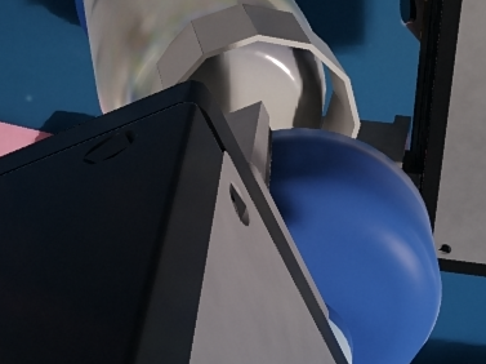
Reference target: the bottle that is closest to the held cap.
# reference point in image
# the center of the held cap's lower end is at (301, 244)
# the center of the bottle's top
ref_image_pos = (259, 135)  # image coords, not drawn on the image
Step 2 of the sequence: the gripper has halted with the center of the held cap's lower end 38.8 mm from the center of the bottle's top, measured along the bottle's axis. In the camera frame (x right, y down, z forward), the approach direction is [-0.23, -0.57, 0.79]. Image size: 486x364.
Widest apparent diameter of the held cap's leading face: 259 px
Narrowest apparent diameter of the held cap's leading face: 213 px
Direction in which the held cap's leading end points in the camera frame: [0.03, -0.57, 0.82]
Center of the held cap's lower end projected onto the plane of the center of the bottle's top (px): (267, 162)
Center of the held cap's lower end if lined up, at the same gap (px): (293, 215)
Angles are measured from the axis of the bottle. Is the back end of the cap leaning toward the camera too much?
Yes
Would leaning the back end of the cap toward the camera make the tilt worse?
Yes
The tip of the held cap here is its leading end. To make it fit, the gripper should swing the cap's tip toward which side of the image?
Left
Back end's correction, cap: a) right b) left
a
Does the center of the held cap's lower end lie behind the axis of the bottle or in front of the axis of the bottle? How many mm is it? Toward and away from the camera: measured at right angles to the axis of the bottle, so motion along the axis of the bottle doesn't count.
8 mm behind
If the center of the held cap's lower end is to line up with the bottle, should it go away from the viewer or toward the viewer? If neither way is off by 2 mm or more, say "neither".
Toward
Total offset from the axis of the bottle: 9 mm
